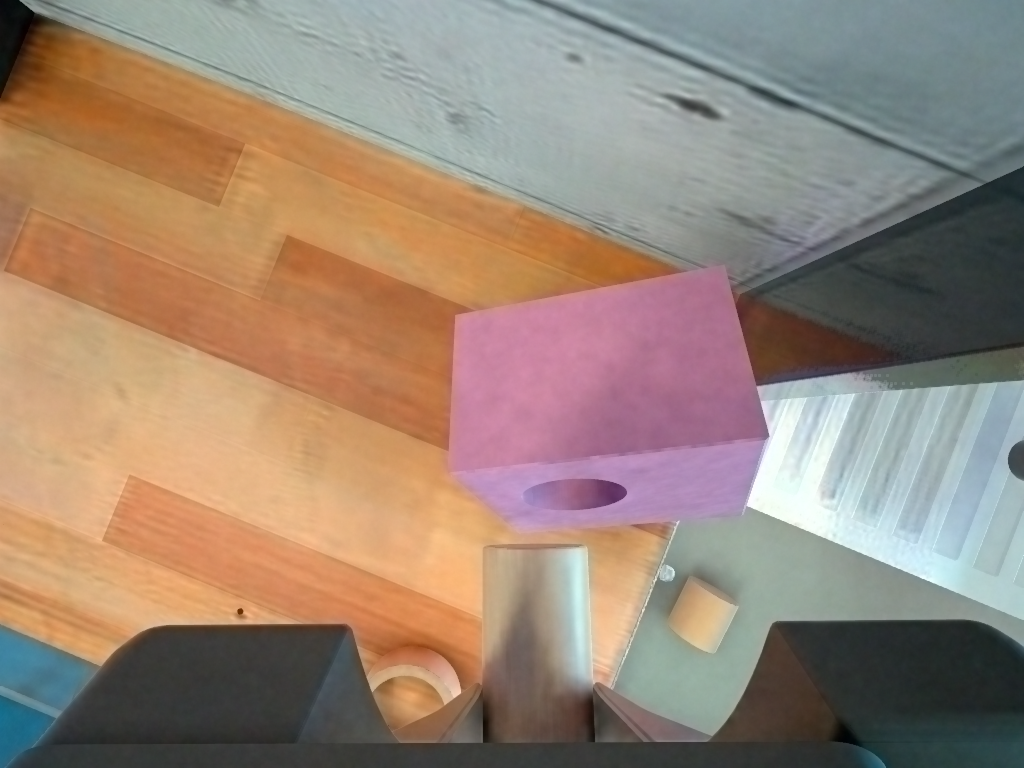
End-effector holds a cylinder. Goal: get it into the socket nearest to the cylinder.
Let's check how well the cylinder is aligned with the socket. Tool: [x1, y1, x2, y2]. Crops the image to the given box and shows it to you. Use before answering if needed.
[320, 338, 750, 768]
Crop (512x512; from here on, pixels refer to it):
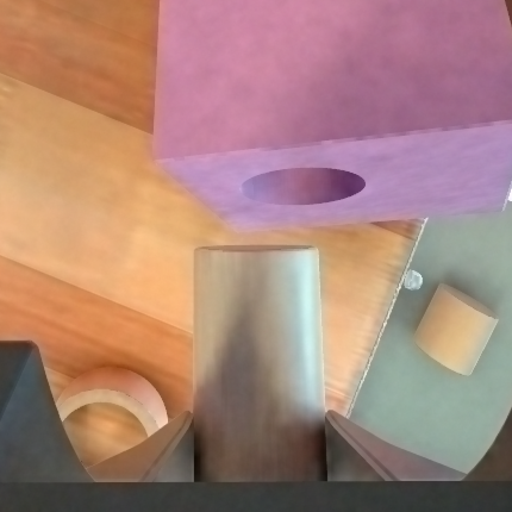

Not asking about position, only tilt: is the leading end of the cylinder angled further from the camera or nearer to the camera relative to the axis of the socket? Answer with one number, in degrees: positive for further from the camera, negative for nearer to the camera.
-14

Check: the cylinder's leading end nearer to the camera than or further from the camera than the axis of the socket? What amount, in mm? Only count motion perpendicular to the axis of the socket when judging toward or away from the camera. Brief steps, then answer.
Leading end at (255, 246), socket at (302, 187)
Gap along the axis ≈ 13.9 mm
Pushed straight in, it lands at (253, 188)
Its miss has a component of 1.3 px nearer to the camera
Scale that way ≈ 1.23 px/mm
Offset = 1.3 / 1.23 = 1.1 mm
Answer: nearer, 1.1 mm
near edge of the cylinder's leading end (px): (252, 249)
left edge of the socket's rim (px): (239, 190)
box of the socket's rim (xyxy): [239, 167, 365, 205]
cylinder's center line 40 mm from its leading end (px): (259, 439)
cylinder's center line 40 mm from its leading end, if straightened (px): (261, 448)
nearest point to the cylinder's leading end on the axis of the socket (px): (306, 246)
